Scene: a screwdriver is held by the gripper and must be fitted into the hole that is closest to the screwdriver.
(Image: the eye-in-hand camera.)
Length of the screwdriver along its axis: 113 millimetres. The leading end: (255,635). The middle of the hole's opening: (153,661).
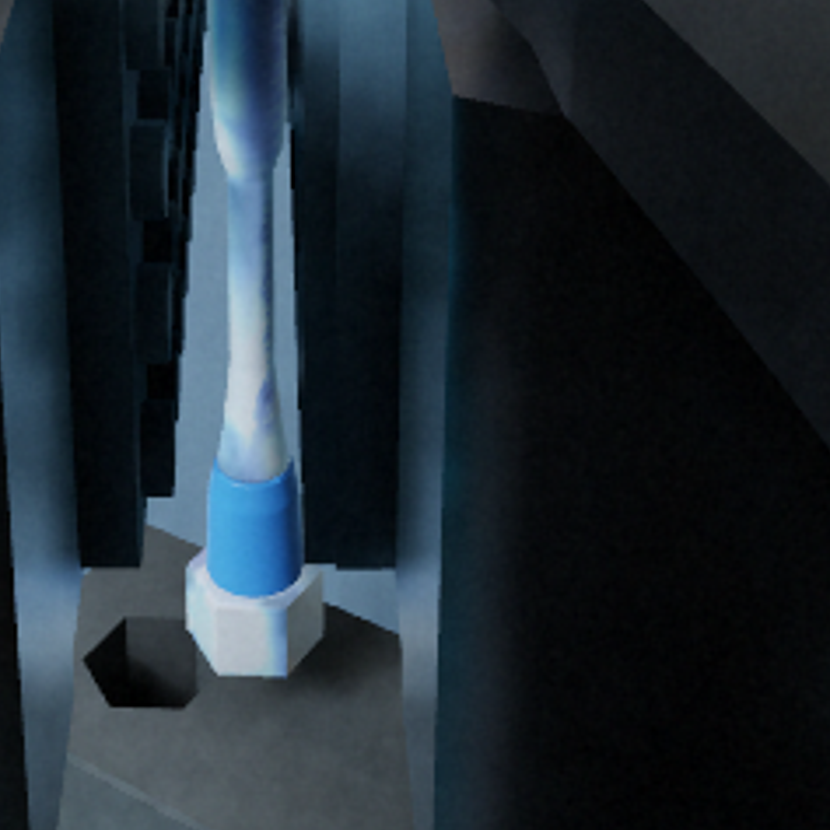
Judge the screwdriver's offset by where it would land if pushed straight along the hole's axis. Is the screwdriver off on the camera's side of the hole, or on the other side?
the camera's side
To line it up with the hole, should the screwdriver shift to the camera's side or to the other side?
the other side
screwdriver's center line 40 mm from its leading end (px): (249,122)
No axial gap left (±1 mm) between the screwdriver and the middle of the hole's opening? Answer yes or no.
no
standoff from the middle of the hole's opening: 0.46 cm
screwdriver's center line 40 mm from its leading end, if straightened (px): (241,125)
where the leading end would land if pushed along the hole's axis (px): (257,687)
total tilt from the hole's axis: 1 degree
